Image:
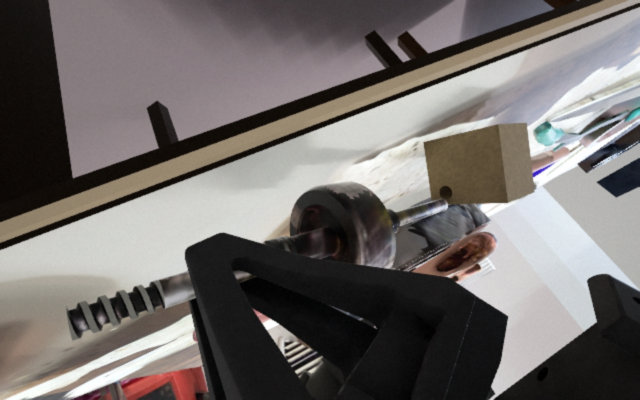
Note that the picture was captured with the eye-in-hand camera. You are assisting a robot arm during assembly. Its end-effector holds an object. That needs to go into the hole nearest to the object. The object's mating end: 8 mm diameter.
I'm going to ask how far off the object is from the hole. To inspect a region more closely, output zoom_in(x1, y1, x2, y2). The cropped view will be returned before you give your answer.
zoom_in(390, 150, 490, 250)
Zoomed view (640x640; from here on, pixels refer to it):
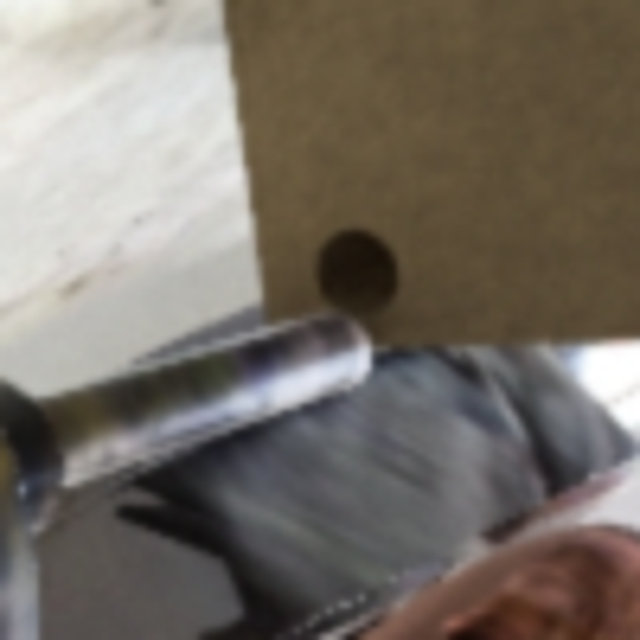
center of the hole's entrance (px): [356, 273]
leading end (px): [337, 349]
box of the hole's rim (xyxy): [316, 229, 399, 317]
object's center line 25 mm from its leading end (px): [203, 391]
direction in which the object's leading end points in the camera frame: [0.76, -0.15, 0.63]
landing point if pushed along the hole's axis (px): [341, 347]

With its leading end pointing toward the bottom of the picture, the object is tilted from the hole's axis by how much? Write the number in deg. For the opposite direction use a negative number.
0.1

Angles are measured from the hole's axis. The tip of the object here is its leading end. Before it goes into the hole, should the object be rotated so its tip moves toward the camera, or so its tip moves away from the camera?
It should be rotated so its tip moves toward the camera.

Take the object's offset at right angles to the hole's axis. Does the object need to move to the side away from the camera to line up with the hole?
No
